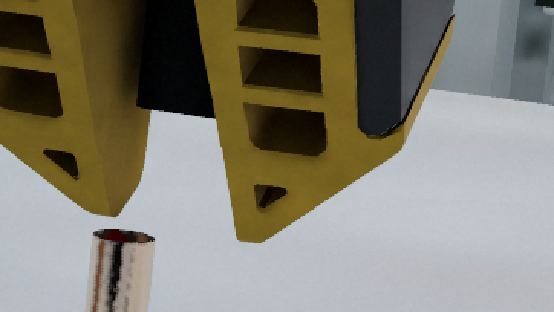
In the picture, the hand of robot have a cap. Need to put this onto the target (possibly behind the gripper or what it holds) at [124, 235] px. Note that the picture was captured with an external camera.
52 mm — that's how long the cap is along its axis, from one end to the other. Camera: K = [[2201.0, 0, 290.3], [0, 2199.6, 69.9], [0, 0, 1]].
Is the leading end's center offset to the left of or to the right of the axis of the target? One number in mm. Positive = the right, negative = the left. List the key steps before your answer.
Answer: Leading end at (196,108), target at (124,235)
Gap along the axis ≈ 19.9 mm
Pushed straight on, it lands at (182,244)
Its miss has a component of 58.9 px to the right
Scale that way ≈ 6.94 px/mm
Offset = 58.9 / 6.94 = 8.5 mm
Answer: 8.5

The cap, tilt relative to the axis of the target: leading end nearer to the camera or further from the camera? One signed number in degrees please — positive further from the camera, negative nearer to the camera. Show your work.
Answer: If it were straight, the cap would be seen about 82° from end-on
It's seen about 82° from end-on
Its rear end leans 82 - 82 = 0°
Answer: 0

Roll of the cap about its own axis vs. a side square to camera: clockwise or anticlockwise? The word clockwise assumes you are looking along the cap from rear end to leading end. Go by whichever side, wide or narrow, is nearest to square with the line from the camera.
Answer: Clockwise

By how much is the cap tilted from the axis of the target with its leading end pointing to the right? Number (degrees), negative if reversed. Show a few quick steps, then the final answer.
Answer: Leading end at (196,108)
10 mm back along its center line: (203,39)
If it were straight, that would be at (203,39)
The difference has a component of 0.2 px to the left
At about 7.04 px/mm, that's 0.2 / 7.04 = 0.0 mm
Its rear end leans asin(0.0 / 10) = 0° that way
Answer: 0

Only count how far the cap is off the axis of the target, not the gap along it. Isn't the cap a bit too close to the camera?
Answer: Yes

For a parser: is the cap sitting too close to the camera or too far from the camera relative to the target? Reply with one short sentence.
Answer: It is too close to the camera.

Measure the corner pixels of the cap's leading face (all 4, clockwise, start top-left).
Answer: (130,106), (164,96), (260,110), (230,121)

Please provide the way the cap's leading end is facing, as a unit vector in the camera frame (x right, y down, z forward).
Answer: [-0.10, 0.99, 0.12]
